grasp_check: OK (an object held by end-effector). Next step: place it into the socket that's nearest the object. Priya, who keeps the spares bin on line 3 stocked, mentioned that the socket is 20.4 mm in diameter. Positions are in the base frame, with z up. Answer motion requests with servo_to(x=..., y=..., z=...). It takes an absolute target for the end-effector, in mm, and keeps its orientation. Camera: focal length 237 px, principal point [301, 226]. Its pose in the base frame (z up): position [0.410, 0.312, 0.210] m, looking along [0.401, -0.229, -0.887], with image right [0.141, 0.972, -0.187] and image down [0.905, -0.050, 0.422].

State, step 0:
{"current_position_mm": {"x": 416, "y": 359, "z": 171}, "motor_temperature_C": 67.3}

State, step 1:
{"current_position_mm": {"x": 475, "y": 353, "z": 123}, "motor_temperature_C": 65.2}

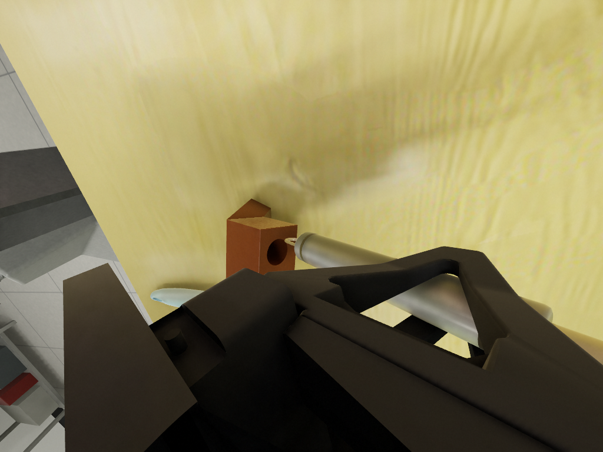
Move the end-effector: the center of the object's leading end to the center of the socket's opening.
servo_to(x=486, y=343, z=123)

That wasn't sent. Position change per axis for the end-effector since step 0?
{"x": 59, "y": -6, "z": -48}
